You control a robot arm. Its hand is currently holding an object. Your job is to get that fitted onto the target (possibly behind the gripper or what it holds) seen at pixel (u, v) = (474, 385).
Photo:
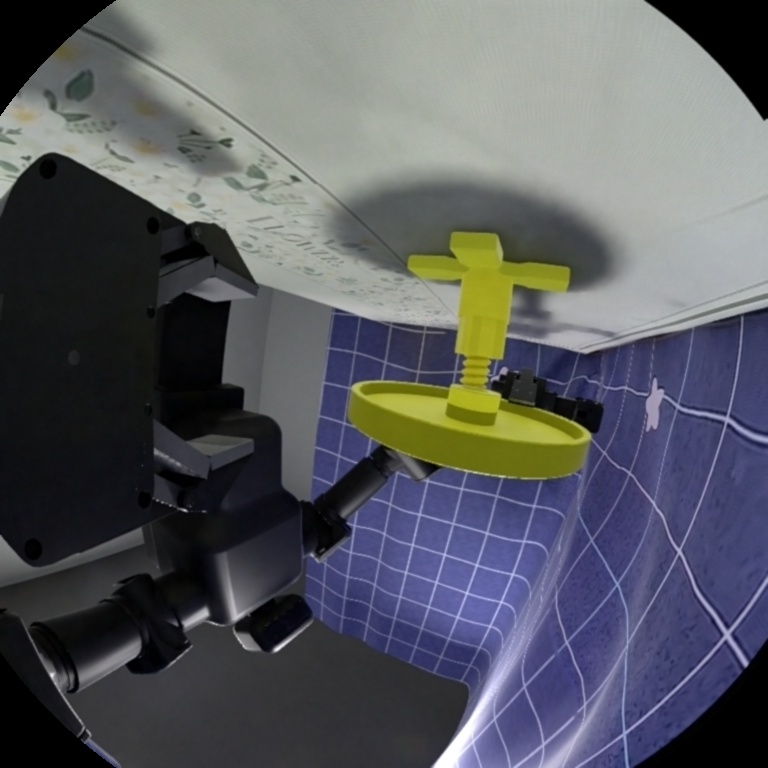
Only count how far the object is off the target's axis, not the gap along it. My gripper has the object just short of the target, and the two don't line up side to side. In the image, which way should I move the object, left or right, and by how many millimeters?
Left, 2 mm

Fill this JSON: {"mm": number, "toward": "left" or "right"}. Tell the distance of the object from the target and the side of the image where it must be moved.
{"mm": 2, "toward": "left"}
